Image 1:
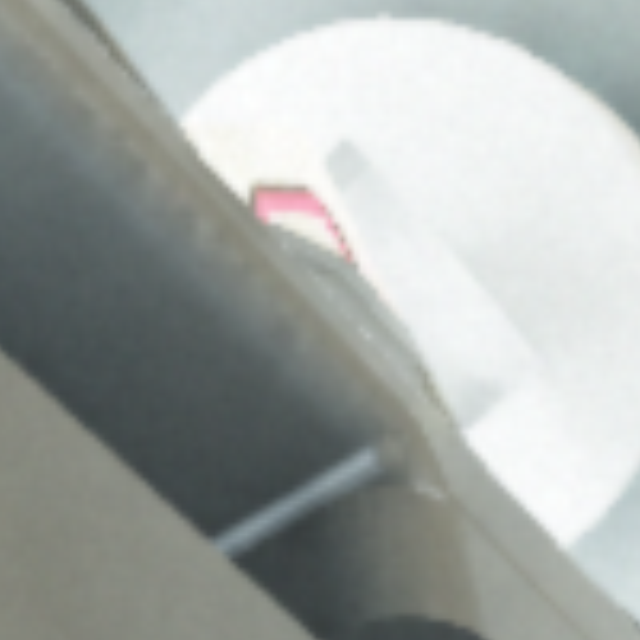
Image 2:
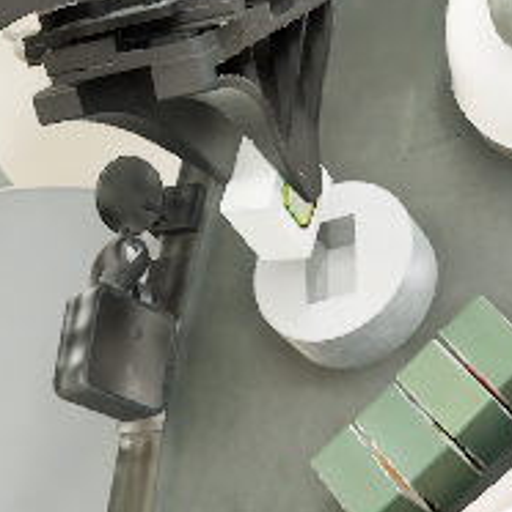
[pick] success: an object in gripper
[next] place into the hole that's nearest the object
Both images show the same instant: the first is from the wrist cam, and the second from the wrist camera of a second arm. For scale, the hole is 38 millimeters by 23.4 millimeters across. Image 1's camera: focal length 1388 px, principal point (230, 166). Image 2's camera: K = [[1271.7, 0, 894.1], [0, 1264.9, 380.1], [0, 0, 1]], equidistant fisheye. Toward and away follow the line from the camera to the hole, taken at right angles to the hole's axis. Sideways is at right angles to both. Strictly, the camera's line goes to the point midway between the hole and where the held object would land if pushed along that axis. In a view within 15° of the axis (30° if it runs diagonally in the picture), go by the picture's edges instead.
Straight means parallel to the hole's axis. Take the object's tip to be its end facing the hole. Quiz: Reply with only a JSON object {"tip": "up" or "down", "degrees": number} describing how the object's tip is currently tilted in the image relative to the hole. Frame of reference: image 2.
{"tip": "down", "degrees": 2.8}

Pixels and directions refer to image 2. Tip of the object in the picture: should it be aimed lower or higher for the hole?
higher

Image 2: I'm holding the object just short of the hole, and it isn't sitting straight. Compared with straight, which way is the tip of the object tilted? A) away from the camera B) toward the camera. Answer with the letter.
B

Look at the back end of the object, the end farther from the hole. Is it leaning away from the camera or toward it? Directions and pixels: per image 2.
Away

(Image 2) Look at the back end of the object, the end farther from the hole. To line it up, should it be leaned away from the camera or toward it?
Toward it

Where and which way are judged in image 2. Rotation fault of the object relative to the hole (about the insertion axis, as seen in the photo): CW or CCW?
CW
